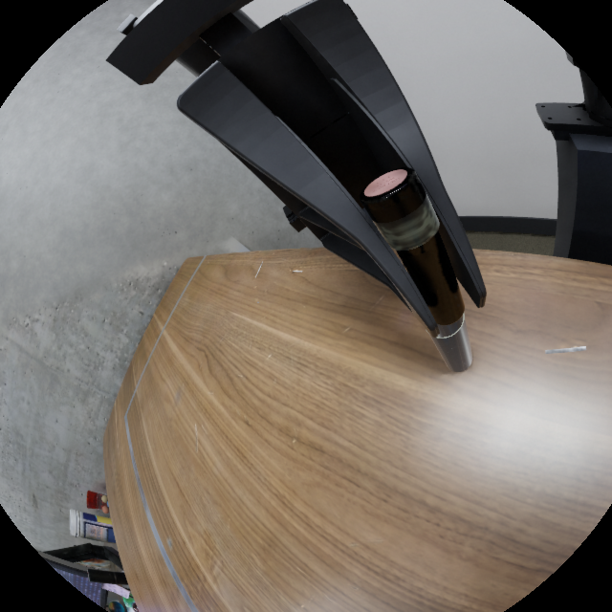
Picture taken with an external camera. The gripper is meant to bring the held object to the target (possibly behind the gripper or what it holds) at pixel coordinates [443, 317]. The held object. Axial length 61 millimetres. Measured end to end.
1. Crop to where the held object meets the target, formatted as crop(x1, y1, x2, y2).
crop(340, 150, 540, 350)
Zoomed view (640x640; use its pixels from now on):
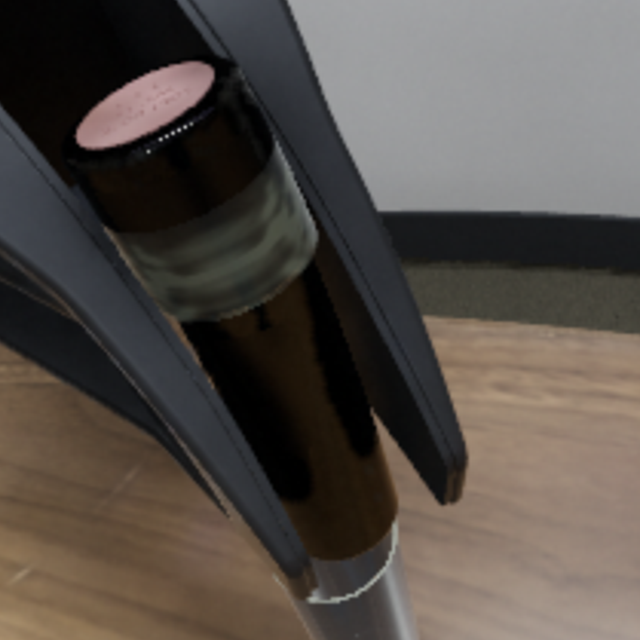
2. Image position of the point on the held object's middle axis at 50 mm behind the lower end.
x=196, y=194
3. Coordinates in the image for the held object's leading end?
x=342, y=512
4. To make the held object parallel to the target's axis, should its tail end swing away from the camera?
no
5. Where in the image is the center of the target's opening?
x=330, y=537
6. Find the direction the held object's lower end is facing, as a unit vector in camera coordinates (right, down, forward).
[0.61, 0.61, 0.51]
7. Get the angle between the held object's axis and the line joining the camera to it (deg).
40°
